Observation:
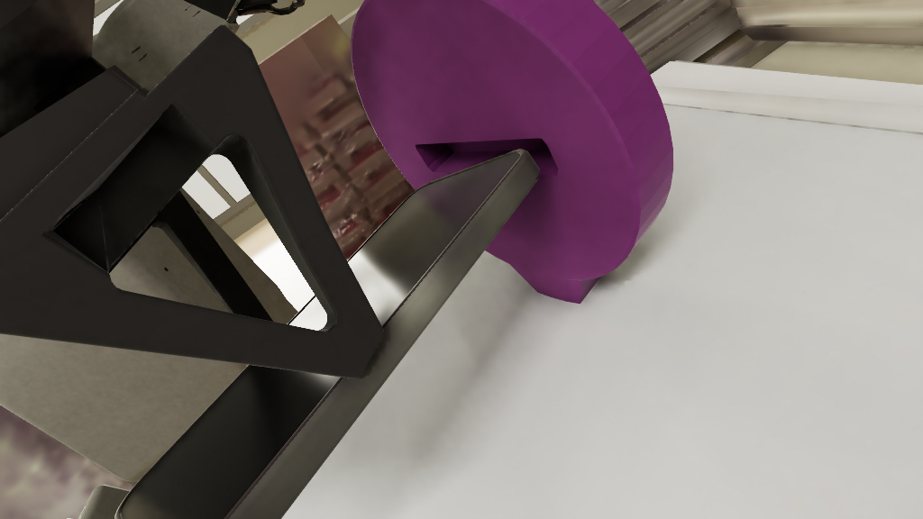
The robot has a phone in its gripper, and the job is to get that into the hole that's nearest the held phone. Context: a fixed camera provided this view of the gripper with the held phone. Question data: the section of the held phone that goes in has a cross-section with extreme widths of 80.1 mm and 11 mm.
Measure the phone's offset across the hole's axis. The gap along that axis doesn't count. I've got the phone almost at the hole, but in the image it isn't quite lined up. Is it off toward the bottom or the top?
bottom

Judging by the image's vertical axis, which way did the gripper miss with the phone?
Down

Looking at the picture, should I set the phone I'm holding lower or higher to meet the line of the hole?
higher

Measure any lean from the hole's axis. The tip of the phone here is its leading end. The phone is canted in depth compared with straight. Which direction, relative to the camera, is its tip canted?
Away from the camera

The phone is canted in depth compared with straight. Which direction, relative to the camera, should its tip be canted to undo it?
Toward the camera

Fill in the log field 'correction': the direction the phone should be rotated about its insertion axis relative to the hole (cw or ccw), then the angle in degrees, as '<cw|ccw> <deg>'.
cw 10.1

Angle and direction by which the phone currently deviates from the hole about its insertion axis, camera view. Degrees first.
10.1° counterclockwise
